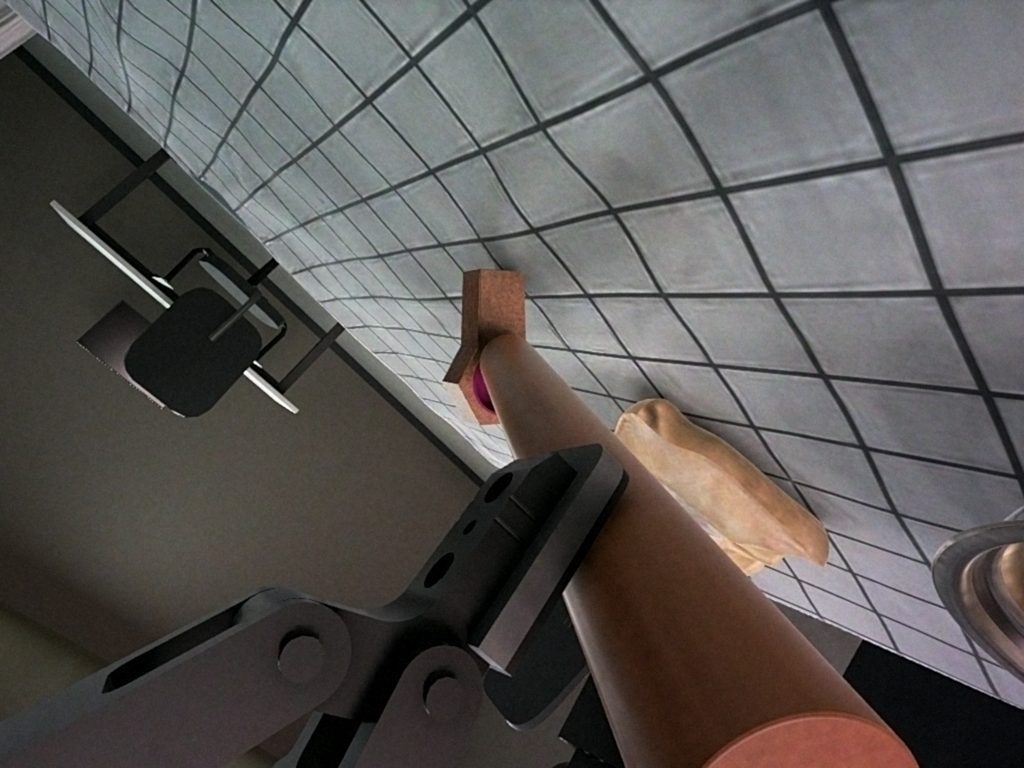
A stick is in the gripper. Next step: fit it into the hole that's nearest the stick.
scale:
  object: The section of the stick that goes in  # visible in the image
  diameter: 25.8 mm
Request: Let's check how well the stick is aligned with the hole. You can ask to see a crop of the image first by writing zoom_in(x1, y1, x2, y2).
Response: zoom_in(420, 240, 670, 490)
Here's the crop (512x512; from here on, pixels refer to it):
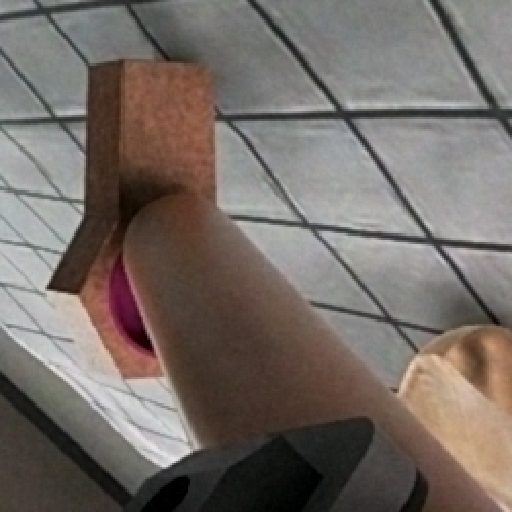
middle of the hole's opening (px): [169, 292]
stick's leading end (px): [180, 251]
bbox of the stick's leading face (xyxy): [122, 193, 238, 308]
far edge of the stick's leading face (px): [237, 262]
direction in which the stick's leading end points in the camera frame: [-0.12, -0.21, 0.97]
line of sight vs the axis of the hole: 28°
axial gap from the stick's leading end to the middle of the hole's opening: 7 mm
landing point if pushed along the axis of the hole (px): [165, 249]
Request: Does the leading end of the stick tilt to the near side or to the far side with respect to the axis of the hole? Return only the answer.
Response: far side
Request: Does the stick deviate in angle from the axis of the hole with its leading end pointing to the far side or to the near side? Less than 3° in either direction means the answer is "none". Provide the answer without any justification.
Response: far side
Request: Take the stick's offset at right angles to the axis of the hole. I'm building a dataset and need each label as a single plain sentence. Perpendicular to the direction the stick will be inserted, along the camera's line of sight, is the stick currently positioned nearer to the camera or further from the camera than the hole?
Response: It is positioned nearer to the camera.
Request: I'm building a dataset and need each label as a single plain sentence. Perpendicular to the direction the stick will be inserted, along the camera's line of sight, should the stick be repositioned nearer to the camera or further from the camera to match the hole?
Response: It should be repositioned further from the camera.
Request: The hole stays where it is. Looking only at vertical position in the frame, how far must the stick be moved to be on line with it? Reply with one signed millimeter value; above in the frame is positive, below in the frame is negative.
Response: -9 mm
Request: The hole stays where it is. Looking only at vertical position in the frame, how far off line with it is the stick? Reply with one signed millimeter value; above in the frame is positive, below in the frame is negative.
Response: +9 mm
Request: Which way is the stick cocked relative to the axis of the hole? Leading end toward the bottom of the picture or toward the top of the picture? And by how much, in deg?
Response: up, 11°
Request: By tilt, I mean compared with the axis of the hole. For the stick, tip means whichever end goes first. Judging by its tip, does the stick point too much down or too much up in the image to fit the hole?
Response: up
